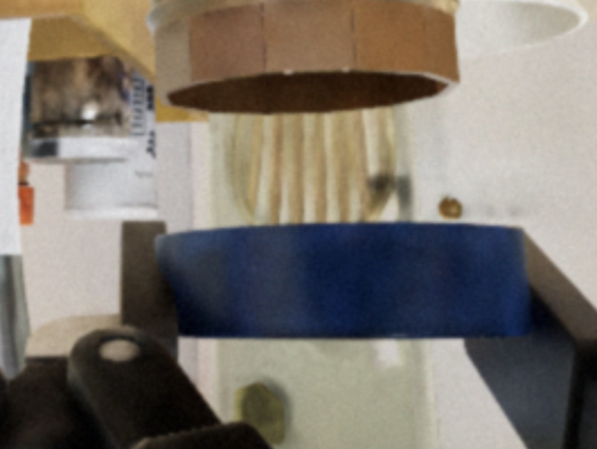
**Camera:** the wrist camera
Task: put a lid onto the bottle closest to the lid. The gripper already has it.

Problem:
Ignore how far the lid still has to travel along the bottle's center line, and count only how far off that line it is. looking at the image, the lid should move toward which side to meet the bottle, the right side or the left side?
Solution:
the left side
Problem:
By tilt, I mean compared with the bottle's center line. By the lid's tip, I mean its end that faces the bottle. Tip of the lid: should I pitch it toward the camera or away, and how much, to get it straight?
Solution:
Toward, 3°
